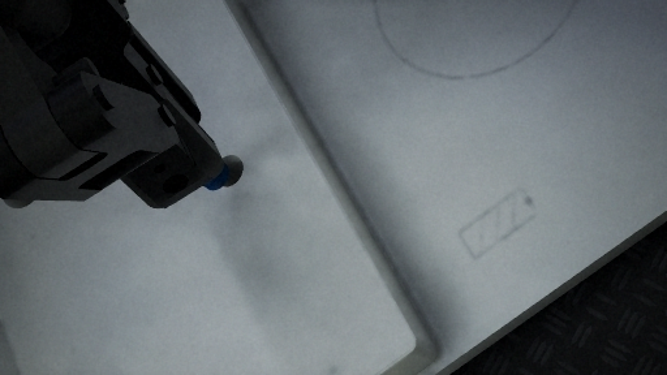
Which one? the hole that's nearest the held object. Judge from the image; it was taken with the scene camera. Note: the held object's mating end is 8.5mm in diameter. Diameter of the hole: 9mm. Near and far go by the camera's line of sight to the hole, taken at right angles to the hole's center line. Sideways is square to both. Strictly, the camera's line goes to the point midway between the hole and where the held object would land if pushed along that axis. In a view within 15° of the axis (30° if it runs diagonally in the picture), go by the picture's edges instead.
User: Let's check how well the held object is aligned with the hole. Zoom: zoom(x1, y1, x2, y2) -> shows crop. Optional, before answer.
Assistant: zoom(160, 110, 300, 250)
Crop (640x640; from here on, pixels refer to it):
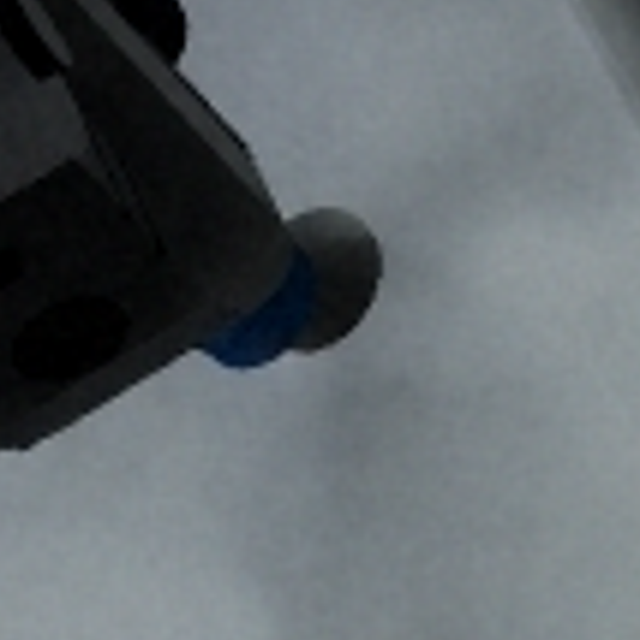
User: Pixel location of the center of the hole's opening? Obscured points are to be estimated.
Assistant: (313, 279)
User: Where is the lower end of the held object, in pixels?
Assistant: (259, 305)
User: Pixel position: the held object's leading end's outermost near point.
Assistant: (307, 333)
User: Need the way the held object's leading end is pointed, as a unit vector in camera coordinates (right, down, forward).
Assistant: [0.46, 0.38, 0.80]
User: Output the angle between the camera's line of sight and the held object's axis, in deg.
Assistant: 41
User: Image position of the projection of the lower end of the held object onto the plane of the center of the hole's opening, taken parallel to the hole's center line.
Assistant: (323, 341)
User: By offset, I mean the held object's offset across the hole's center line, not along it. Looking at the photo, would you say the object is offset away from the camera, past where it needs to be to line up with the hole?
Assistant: No
